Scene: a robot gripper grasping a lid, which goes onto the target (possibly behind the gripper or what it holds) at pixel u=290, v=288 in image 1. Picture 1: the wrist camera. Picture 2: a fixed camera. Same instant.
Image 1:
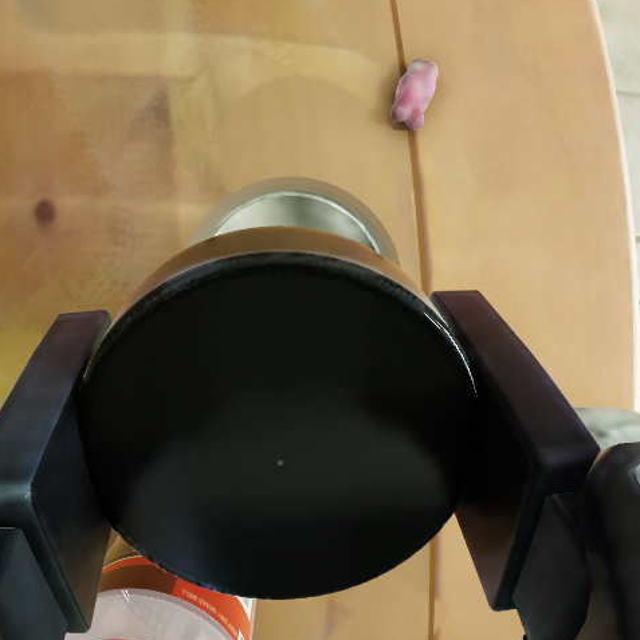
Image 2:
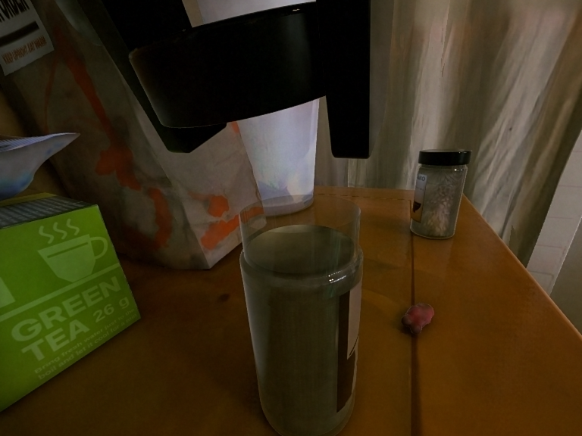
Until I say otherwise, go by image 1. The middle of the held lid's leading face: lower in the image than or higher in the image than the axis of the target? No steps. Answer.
lower
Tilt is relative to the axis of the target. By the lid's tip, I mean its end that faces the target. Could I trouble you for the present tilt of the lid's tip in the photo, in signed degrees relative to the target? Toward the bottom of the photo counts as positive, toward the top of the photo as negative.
-19°
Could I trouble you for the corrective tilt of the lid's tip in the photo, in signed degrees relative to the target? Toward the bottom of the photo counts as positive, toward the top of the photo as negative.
+19°
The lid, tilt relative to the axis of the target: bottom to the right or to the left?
left
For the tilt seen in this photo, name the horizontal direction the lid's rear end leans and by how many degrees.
Right, 2°
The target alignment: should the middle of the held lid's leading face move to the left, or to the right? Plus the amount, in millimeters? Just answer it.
right, 1.8 mm
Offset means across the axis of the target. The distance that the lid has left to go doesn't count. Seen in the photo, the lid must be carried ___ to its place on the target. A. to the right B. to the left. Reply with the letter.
A
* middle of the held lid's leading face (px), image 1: (278, 405)
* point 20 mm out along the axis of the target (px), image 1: (291, 287)
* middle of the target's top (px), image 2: (300, 243)
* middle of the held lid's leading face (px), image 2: (256, 96)
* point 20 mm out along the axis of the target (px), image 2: (297, 188)
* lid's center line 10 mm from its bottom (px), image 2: (244, 45)
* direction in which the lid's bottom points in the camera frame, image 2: [0.19, 0.78, 0.59]
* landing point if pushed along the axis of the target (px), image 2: (272, 262)
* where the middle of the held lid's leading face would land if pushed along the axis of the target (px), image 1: (282, 363)
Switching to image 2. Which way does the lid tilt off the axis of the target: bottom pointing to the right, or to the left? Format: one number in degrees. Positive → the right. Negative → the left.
9
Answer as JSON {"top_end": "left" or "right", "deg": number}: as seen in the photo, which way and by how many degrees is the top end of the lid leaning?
{"top_end": "left", "deg": 9}
